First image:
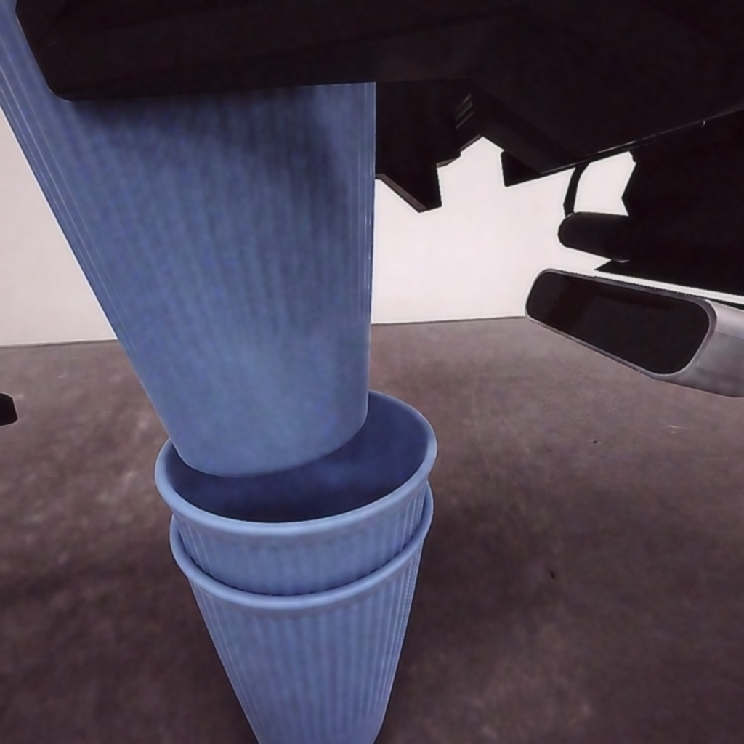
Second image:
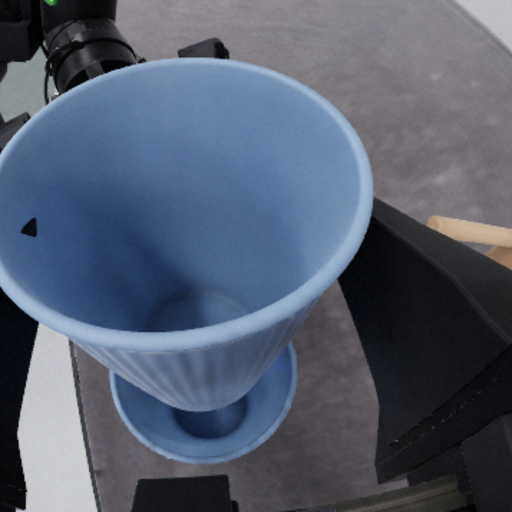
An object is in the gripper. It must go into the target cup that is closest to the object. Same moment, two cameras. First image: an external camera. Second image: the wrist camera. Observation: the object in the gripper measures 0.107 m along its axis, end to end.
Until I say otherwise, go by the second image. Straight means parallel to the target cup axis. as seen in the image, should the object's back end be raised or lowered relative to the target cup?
it should be lowered.

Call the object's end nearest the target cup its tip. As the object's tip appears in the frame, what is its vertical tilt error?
Tip tilted down

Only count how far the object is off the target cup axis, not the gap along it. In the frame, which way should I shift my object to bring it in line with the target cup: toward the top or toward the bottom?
bottom

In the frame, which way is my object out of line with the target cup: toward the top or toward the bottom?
top
